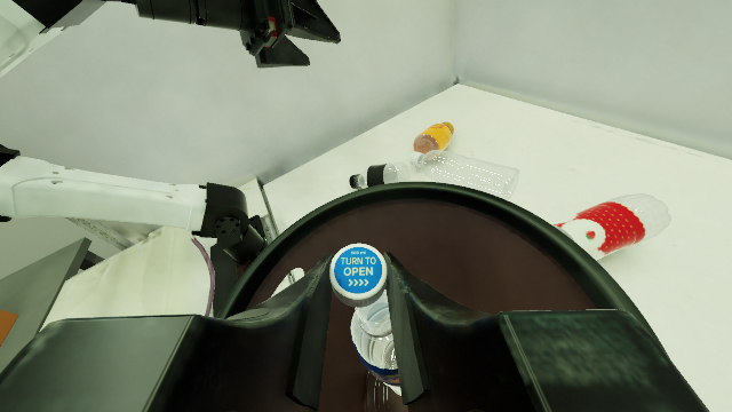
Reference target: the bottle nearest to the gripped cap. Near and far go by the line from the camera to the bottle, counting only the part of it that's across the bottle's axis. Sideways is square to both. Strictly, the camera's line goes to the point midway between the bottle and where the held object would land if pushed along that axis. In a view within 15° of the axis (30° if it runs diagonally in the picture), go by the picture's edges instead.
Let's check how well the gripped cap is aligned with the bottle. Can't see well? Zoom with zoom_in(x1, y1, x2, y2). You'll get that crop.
zoom_in(300, 210, 420, 330)
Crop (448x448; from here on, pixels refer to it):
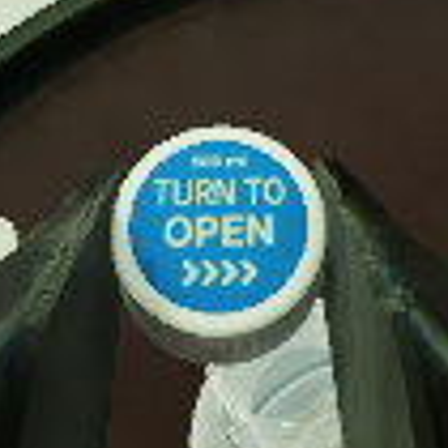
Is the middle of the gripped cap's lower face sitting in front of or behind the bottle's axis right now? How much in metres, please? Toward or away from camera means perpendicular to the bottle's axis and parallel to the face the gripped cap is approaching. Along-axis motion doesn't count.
behind, 0.002 m
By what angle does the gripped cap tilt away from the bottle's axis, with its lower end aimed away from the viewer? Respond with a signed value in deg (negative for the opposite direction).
15
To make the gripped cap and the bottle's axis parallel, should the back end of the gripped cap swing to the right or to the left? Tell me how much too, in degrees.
left, 8°
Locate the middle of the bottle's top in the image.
(275, 352)
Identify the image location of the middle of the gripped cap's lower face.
(221, 257)
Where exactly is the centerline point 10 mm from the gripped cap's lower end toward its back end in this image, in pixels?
(219, 234)
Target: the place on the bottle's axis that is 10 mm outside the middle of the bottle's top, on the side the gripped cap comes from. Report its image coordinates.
(261, 328)
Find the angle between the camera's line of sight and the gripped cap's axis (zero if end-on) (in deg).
18°
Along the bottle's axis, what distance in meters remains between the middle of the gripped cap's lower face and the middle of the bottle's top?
0.033 m
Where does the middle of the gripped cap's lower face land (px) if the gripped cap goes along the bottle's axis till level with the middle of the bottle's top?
(271, 344)
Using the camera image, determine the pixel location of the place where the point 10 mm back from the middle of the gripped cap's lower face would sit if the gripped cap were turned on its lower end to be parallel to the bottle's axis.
(202, 225)
